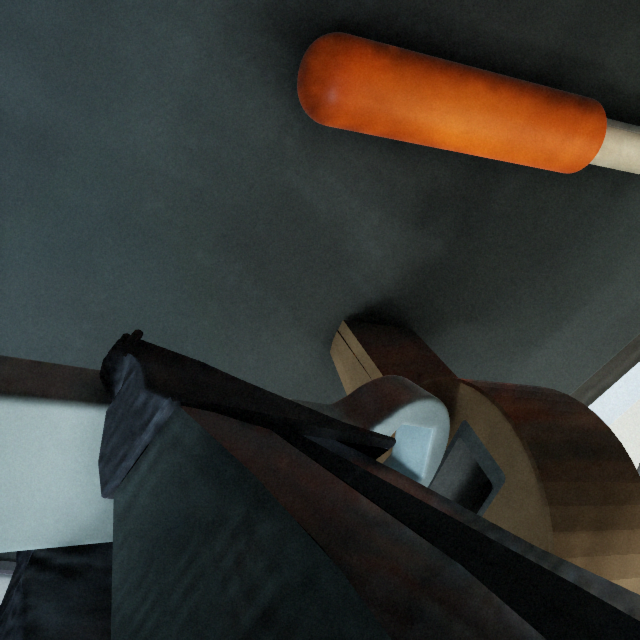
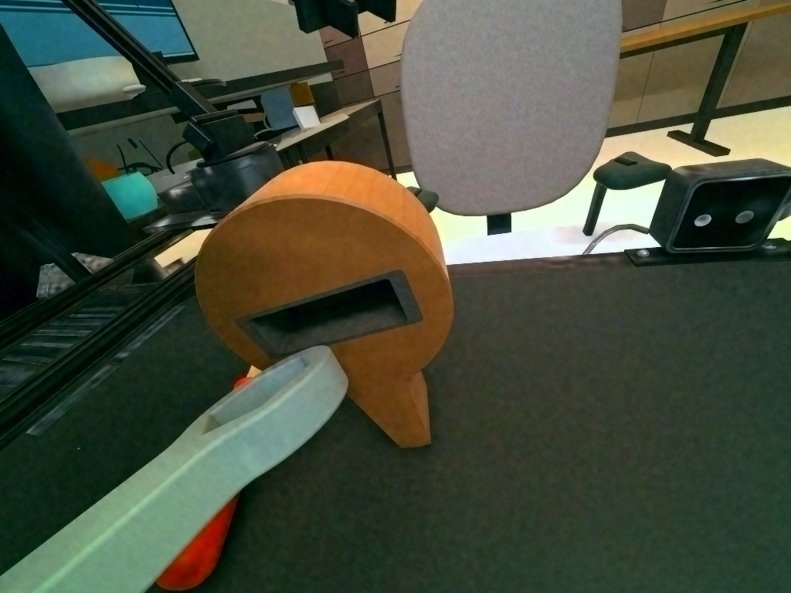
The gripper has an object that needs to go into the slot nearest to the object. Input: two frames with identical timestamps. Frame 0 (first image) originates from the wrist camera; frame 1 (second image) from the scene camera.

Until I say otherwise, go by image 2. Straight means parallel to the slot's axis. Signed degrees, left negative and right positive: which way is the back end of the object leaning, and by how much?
-26.6°
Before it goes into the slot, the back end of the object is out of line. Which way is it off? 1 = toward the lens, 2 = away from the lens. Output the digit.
1
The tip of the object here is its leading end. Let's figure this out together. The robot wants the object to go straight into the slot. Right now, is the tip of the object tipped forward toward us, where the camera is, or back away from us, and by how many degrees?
Back away from us, 2.8 degrees.
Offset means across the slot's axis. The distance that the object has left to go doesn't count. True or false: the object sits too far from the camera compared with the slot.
True
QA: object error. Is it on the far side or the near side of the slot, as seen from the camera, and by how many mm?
Far side, 14.1 mm
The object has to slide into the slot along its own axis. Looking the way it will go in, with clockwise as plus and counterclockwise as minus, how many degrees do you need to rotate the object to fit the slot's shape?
+12.6°
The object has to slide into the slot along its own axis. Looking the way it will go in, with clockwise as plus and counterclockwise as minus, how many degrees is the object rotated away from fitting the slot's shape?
-12.6°
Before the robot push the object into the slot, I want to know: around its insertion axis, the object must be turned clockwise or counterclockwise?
Clockwise
